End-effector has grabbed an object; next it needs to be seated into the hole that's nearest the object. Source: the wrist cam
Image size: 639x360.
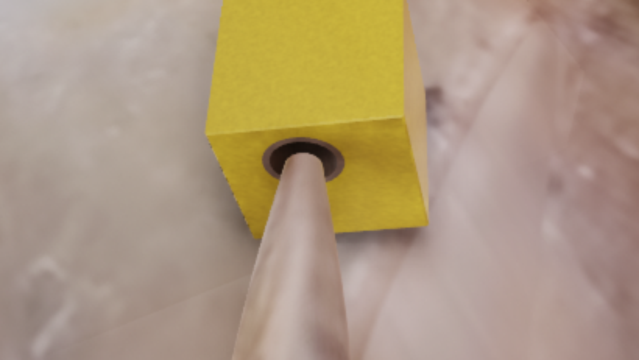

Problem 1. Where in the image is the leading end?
[304, 159]
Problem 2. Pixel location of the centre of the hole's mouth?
[303, 162]
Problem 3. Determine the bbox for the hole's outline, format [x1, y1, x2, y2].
[269, 141, 337, 181]
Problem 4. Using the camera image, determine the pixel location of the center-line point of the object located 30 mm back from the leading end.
[297, 264]
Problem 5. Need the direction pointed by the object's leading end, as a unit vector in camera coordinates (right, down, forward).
[0.02, -0.68, 0.74]
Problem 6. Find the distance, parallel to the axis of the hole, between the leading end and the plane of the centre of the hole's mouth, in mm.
6 mm
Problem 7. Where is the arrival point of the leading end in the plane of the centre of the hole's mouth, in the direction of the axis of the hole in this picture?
[305, 137]
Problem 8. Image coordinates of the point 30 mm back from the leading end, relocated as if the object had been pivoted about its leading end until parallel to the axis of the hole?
[296, 277]
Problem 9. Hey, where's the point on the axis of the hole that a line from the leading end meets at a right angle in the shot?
[301, 184]
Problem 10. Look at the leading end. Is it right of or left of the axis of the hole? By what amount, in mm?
0 mm
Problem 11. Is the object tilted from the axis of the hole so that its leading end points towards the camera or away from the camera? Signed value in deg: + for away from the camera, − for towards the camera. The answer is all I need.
9
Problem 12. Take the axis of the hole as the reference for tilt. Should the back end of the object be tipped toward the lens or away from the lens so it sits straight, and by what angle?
Away from the lens, 9°
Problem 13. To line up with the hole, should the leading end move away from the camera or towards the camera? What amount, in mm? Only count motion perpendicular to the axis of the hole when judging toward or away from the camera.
away, 10 mm
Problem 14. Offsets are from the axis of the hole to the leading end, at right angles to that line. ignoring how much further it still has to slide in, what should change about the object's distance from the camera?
make it farther
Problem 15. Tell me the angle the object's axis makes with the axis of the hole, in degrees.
9 degrees
